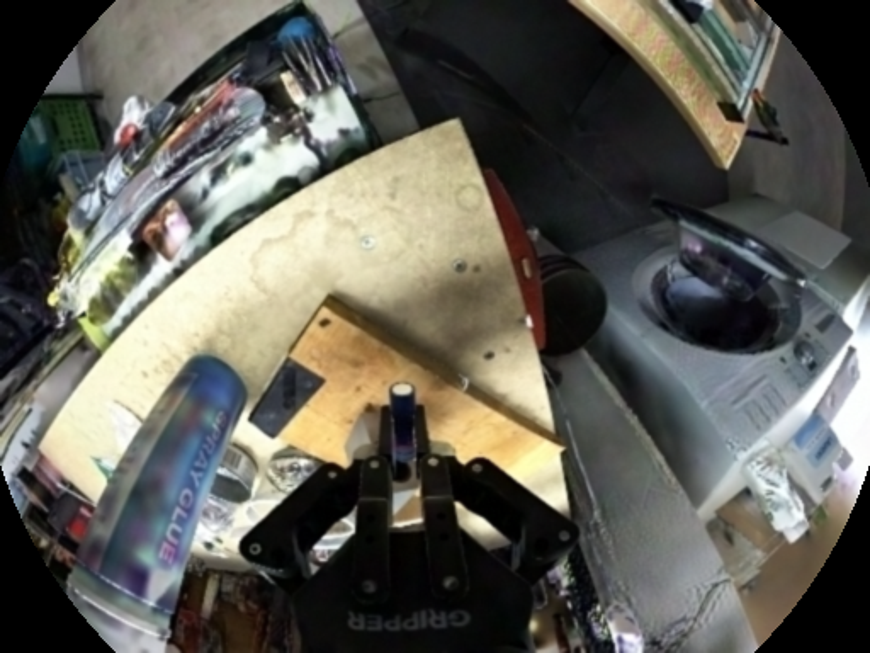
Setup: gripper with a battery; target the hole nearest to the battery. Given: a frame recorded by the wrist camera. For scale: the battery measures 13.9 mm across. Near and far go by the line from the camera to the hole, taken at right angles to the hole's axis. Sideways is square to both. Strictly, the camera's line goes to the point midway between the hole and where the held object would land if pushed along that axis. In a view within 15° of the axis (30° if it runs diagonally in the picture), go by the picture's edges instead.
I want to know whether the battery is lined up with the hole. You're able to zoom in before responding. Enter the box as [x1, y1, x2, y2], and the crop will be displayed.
[340, 360, 510, 530]
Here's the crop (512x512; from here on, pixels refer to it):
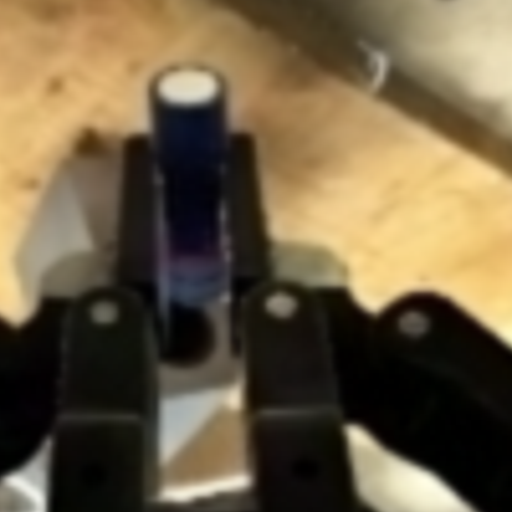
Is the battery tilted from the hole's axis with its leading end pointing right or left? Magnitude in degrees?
right, 25°
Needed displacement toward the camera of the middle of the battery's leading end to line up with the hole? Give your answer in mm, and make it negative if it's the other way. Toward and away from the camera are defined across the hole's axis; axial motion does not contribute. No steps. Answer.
-1.5
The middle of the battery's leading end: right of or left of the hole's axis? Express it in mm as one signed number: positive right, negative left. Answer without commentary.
-1.0
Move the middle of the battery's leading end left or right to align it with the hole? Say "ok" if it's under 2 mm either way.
ok
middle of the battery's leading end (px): (196, 286)
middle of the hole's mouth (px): (172, 327)
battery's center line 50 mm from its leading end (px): (188, 86)
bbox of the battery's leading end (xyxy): [163, 263, 230, 311]
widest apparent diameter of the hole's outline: 78 px
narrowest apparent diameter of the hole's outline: 58 px
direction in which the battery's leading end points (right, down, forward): [-0.02, 0.92, 0.40]
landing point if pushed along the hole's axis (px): (165, 328)
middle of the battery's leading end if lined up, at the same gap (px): (204, 285)
